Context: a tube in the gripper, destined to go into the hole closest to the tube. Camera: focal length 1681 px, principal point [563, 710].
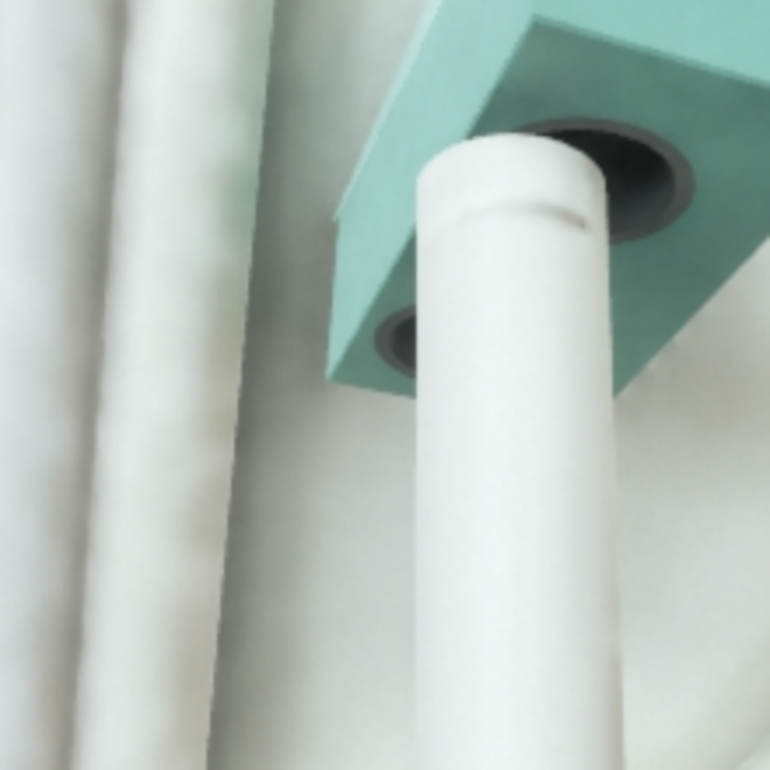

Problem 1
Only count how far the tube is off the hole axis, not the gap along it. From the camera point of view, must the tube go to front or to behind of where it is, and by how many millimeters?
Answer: To behind, 7.5 mm

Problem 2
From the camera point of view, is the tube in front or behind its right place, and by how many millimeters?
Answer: In front, 7.5 mm

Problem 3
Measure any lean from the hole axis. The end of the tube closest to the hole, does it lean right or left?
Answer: It leans left.

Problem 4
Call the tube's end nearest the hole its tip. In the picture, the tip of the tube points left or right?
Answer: left

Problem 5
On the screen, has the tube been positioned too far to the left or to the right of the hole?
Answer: It has been positioned too far to the left.
